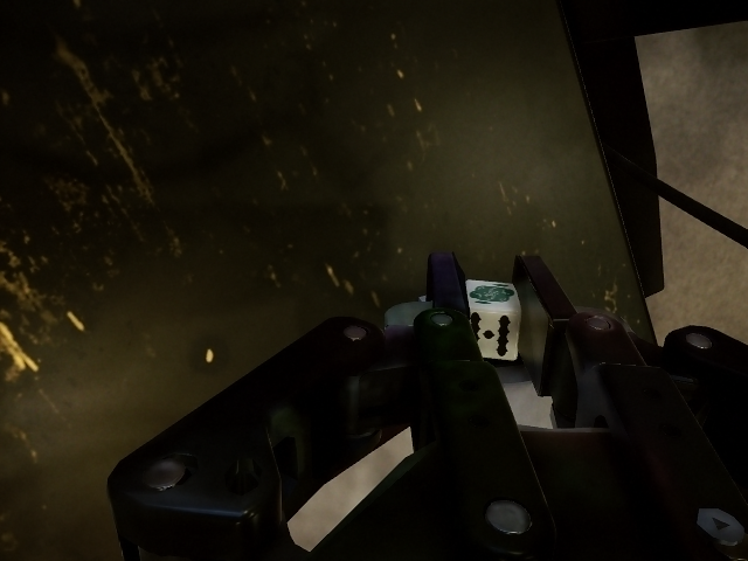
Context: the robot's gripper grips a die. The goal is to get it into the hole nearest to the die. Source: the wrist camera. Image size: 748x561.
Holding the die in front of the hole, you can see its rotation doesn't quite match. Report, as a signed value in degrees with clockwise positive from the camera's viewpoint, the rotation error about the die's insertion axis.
+26 degrees
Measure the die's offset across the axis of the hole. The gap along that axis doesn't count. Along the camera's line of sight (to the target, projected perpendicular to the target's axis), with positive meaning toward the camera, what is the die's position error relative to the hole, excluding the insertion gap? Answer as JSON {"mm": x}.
{"mm": 4.6}
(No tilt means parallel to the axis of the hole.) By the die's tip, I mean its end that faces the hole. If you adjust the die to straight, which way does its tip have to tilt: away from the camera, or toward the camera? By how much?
Toward the camera, 10 degrees
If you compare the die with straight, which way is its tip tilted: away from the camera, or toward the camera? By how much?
Away from the camera, 10 degrees
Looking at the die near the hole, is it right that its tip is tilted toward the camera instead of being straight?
No
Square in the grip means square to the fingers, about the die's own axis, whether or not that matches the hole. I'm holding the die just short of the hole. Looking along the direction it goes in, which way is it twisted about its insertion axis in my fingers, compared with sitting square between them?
Clockwise
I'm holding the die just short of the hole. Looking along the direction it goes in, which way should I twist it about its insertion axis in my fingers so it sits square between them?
Counterclockwise
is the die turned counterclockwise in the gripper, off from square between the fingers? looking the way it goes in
no
